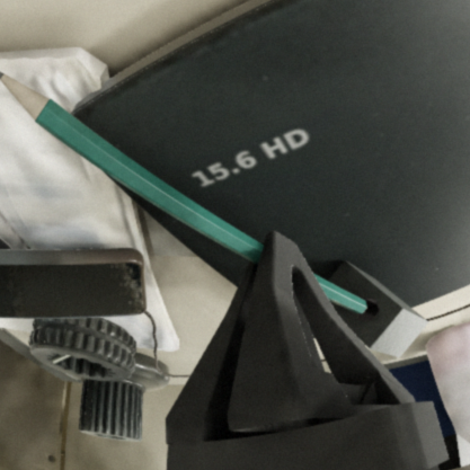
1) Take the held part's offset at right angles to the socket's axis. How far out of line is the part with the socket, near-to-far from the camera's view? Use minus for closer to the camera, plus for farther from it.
-2 mm
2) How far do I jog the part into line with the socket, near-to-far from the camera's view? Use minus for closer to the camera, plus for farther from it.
+2 mm
